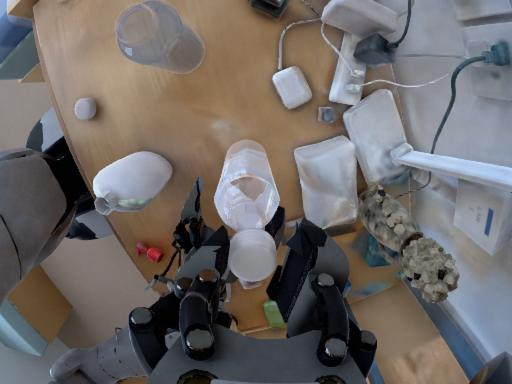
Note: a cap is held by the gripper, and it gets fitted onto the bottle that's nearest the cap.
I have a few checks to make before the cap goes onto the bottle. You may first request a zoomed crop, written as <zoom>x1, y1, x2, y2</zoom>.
<zoom>200, 180, 300, 280</zoom>
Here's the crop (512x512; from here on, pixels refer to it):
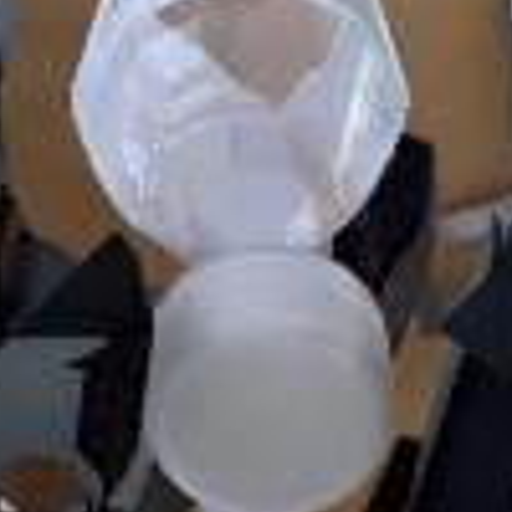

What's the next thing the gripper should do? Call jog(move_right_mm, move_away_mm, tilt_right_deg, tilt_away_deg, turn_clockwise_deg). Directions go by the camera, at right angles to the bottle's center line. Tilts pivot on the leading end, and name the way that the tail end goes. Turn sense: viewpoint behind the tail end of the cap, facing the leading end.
jog(-0.4, 3.1, 1, 5, 0)
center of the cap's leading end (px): (267, 349)
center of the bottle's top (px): (258, 229)
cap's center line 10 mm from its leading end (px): (268, 392)
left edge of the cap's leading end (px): (147, 353)
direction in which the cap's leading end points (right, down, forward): [-0.03, -0.30, 0.95]
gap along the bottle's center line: 35.3 mm
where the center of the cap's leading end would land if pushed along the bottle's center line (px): (260, 211)
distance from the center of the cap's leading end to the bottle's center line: 3.2 mm
